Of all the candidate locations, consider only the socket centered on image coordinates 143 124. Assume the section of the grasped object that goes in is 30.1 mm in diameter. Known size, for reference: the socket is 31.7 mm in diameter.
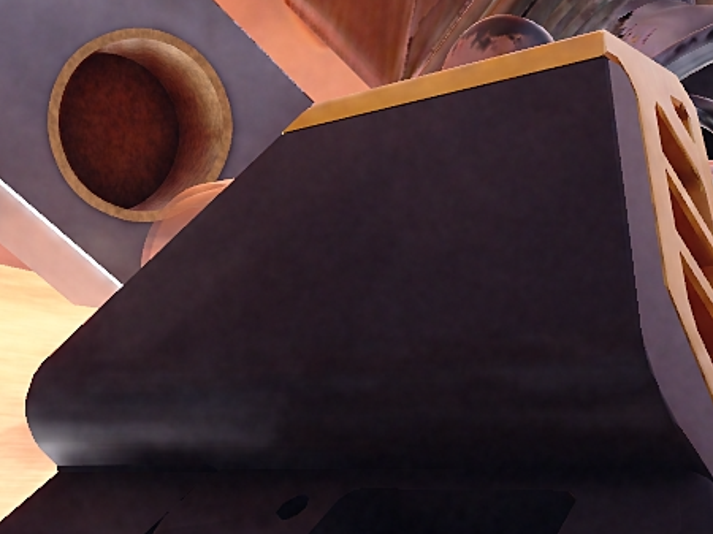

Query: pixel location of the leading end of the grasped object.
(214, 267)

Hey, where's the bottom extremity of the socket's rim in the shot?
(150, 211)

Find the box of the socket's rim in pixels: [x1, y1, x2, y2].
[58, 38, 223, 211]

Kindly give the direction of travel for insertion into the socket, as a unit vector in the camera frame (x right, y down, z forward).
[-0.55, 0.08, 0.83]

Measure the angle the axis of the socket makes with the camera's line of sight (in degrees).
22

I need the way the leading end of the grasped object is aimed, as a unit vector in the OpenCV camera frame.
[-0.68, 0.06, 0.73]

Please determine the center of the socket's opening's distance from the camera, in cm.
22.8 cm

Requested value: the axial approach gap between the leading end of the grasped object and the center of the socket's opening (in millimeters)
26.2

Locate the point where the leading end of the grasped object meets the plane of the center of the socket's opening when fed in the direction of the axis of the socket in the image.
(152, 264)

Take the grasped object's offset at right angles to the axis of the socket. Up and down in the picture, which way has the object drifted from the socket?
Down

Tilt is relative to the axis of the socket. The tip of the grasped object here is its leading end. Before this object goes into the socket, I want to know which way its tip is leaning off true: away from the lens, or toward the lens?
Toward the lens
